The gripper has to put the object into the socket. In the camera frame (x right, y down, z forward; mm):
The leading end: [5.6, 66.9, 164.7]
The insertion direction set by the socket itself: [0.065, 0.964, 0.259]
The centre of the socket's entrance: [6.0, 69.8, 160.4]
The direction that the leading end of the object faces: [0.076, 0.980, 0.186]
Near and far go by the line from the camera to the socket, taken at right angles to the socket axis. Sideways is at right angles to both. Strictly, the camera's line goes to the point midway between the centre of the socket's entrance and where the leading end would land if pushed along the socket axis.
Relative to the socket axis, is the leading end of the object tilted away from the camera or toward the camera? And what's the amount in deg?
Toward, 4.3 degrees
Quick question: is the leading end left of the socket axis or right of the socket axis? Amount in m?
Left, 0.0002 m
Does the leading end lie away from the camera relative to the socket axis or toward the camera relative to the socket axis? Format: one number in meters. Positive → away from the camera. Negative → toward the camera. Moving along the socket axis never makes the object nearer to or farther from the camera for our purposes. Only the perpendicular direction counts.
+0.0049
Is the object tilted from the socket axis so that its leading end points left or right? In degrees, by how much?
Right, 0.6 degrees
